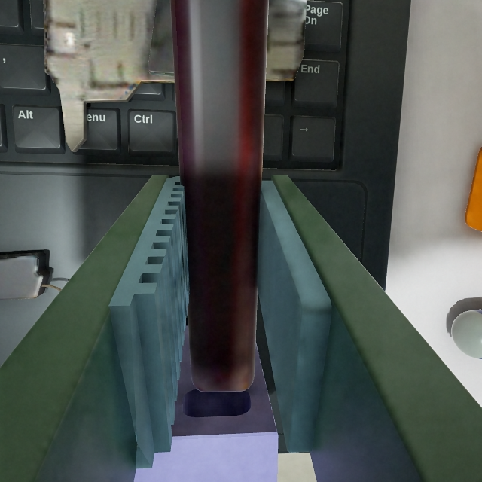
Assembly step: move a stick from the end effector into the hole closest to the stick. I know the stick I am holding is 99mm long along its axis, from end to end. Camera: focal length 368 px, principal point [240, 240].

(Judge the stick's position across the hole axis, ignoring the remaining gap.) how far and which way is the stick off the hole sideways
2 mm right

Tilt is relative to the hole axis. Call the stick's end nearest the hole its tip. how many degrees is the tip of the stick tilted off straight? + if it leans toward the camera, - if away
-15°

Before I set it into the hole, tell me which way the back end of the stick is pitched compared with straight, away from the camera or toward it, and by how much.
Toward the camera by 15°

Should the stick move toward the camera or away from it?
toward

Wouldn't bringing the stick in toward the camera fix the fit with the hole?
Yes
